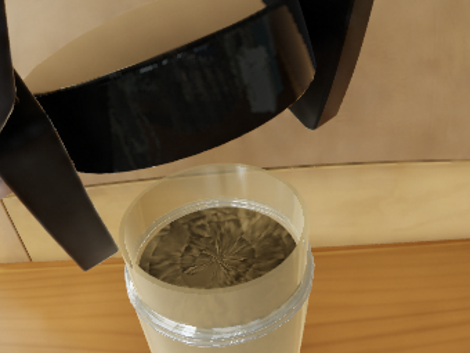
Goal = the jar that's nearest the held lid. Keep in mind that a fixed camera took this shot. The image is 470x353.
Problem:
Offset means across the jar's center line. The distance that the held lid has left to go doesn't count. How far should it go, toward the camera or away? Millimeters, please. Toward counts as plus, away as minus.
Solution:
-2.1 mm
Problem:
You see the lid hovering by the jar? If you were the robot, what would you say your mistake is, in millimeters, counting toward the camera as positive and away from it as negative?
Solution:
+2.1 mm
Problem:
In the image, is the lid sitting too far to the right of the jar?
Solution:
No
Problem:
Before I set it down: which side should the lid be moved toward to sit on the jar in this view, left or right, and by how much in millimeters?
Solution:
Right, 2.1 millimeters
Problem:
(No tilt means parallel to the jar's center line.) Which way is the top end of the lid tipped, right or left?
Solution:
It's tipped left.
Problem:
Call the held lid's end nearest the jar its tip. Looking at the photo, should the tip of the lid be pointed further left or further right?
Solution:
It should be pointed further left.
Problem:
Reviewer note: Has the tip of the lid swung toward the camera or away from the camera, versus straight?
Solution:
The tip has swung 2° toward the camera.
